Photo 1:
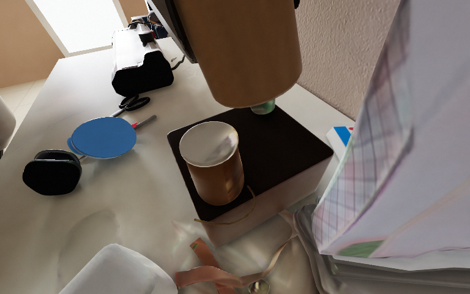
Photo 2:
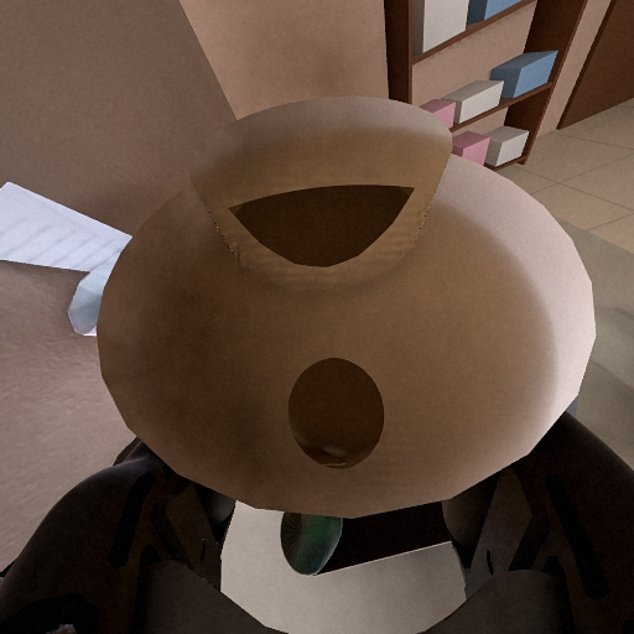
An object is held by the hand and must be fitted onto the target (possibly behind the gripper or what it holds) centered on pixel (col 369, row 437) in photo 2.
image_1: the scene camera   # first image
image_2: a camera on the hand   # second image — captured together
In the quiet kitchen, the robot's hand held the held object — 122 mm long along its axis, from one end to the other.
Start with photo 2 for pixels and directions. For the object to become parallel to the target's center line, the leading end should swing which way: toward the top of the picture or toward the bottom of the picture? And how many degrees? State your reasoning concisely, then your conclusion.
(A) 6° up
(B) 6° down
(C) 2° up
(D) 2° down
Leading end at (333, 391)
50 mm back along its center line: (331, 366)
If it were straight, that would be at (301, 355)
The difference has a component of 12.7 px toward the bottom of the picture
At about 2.27 px/mm, that's 12.7 / 2.27 = 5.6 mm
Its tail end leans asin(5.6 / 50) = 6° that way, so its leading end points toward the top of the picture
=> B

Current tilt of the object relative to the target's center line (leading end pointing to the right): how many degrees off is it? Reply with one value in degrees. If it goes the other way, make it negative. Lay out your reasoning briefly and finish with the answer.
Leading end at (333, 391)
50 mm back along its center line: (331, 366)
If it were straight, that would be at (301, 355)
The difference has a component of 29.0 px to the right
At about 2.33 px/mm, that's 29.0 / 2.33 = 12.4 mm
Its tail end leans asin(12.4 / 50) = 14° that way, so its leading end points to the left
=> -14

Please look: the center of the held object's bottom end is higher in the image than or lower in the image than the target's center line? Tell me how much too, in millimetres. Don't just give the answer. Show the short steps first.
Leading end at (333, 391), target at (369, 437)
Gap along the axis ≈ 78.6 mm
Pushed straight on, it lands at (357, 417)
Its miss has a component of 20.8 px toward the top of the picture
Scale that way ≈ 1.31 px/mm
Offset = 20.8 / 1.31 = 15.9 mm
=> higher, 15.9 mm
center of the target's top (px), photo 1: (243, 141)
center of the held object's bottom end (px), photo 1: (255, 82)
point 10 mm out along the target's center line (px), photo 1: (243, 135)
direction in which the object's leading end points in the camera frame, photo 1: [0.33, 0.68, 0.66]
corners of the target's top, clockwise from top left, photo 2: (279, 392), (416, 340), (536, 520), (299, 580)
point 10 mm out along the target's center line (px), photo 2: (367, 435)
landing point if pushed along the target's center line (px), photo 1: (254, 149)
